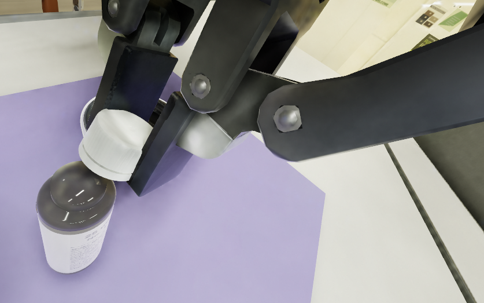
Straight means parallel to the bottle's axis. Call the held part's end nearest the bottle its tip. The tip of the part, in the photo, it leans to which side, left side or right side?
left
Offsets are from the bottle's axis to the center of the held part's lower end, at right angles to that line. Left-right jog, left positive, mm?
8.6 mm
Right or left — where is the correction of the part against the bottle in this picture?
Left
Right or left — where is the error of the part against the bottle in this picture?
Right
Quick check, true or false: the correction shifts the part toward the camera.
True
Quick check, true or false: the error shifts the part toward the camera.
False
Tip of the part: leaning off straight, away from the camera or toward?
Toward
